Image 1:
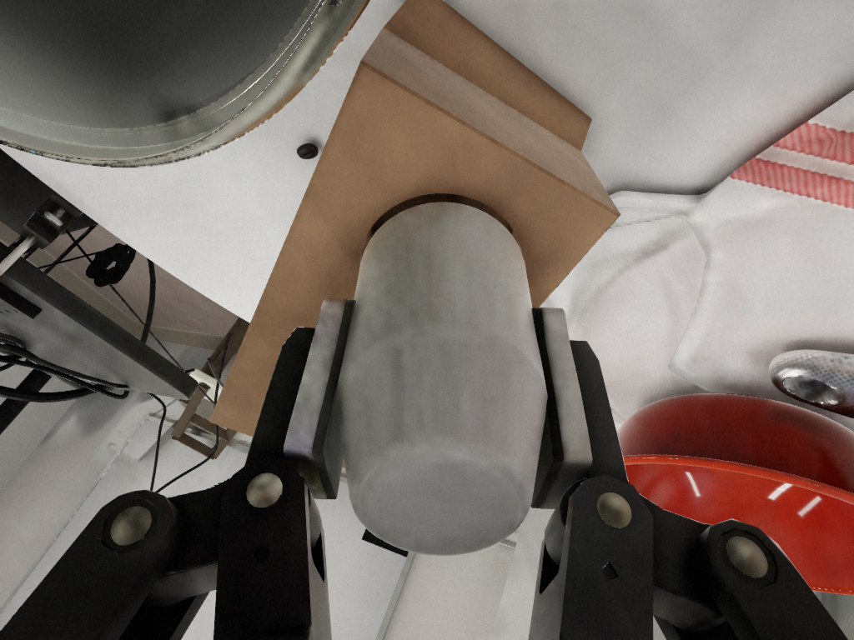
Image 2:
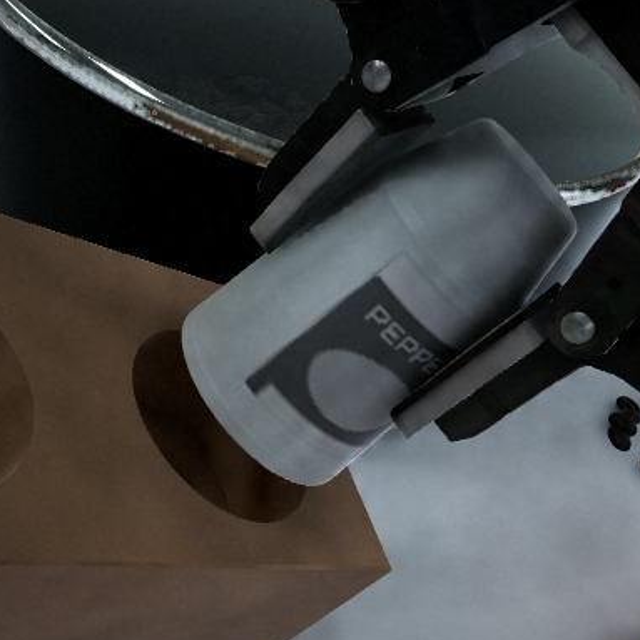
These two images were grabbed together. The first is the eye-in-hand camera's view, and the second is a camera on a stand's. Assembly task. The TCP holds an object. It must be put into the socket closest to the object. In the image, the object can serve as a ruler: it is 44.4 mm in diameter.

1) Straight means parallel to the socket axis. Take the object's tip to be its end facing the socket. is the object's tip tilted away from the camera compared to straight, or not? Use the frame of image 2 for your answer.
no

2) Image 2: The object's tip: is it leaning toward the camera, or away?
toward

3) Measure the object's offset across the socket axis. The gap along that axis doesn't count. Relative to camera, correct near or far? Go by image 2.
Near
